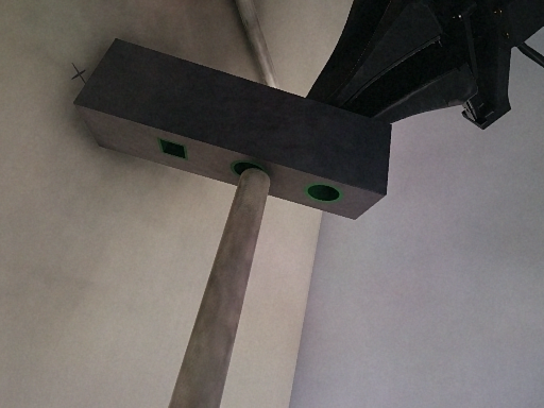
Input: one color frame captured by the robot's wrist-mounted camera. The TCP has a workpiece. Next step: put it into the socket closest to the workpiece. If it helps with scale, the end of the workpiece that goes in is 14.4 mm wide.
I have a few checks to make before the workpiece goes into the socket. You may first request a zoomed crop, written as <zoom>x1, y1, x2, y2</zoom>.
<zoom>170, 110, 330, 270</zoom>
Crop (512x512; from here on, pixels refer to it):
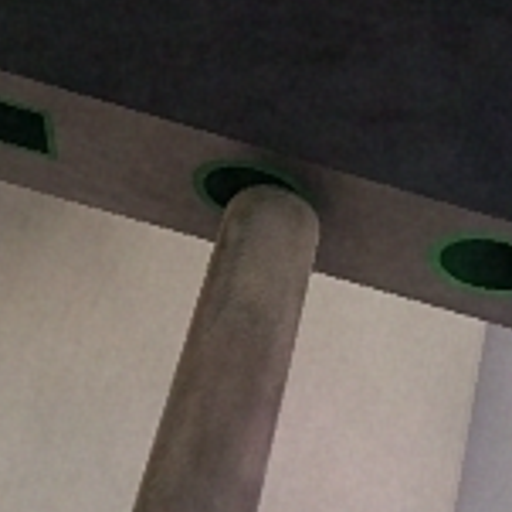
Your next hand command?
Swing the workpiece's rear end 14° away from the viewer, pivoting on its leading end. Move the workpiece 3.7 mm to the left. Then guide it straight in.
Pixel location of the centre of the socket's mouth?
[253, 196]
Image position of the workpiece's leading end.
[275, 211]
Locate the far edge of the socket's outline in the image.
[247, 219]
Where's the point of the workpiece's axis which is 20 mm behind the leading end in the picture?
[247, 316]
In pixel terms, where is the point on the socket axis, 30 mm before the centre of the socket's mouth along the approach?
[198, 381]
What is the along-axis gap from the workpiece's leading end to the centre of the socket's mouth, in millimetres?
1.3
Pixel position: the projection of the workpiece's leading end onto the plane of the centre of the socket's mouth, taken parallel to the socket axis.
[277, 204]
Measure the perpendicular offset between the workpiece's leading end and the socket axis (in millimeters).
3.8
